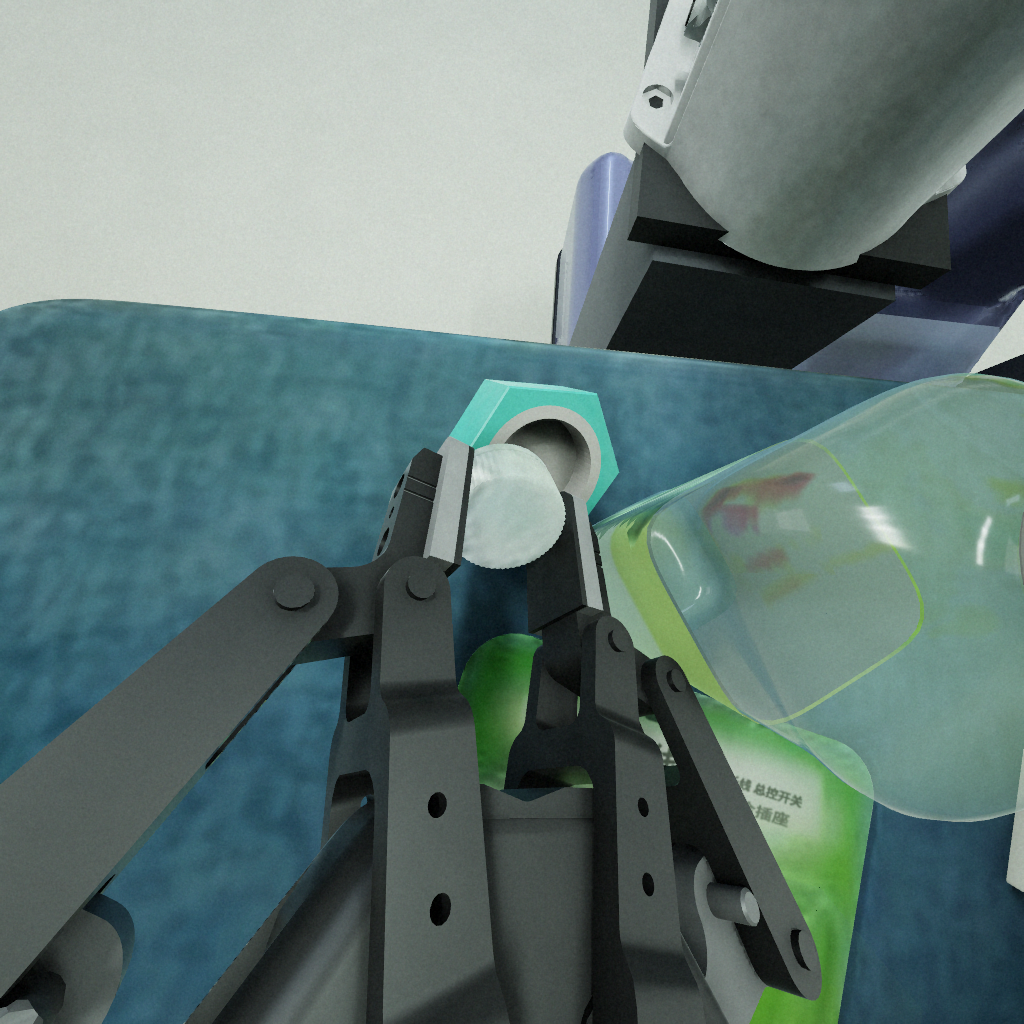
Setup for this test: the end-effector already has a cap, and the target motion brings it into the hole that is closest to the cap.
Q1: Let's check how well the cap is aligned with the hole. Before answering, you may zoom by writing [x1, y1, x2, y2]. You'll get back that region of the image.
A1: [290, 250, 680, 640]
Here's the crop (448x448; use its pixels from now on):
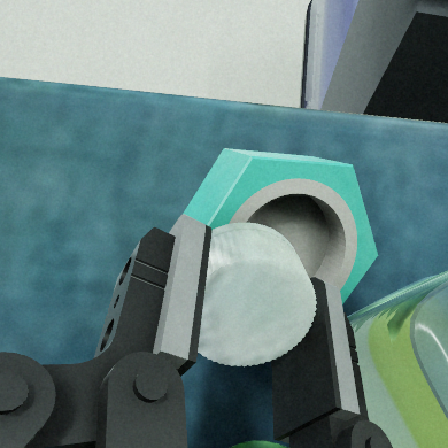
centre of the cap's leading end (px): (239, 278)
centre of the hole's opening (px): (291, 255)
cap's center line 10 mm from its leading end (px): (245, 299)
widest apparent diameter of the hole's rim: 123 px
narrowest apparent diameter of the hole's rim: 105 px
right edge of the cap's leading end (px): (298, 275)
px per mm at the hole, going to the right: 3.3
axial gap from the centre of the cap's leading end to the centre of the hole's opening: 5.0 mm
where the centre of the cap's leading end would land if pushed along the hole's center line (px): (234, 271)
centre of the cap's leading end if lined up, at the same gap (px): (299, 261)
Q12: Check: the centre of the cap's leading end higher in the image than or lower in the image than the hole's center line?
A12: lower
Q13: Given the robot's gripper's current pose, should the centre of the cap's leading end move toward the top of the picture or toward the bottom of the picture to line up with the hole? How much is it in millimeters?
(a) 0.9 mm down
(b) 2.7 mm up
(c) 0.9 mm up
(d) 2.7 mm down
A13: b
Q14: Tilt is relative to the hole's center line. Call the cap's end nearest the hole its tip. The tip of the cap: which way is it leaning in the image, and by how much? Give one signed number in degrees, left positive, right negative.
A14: -9°
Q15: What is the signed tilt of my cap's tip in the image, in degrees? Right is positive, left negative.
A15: 9°
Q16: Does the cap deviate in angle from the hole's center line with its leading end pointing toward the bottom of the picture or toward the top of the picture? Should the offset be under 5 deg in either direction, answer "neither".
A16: up
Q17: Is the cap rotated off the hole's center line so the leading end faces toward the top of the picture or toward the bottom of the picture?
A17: up
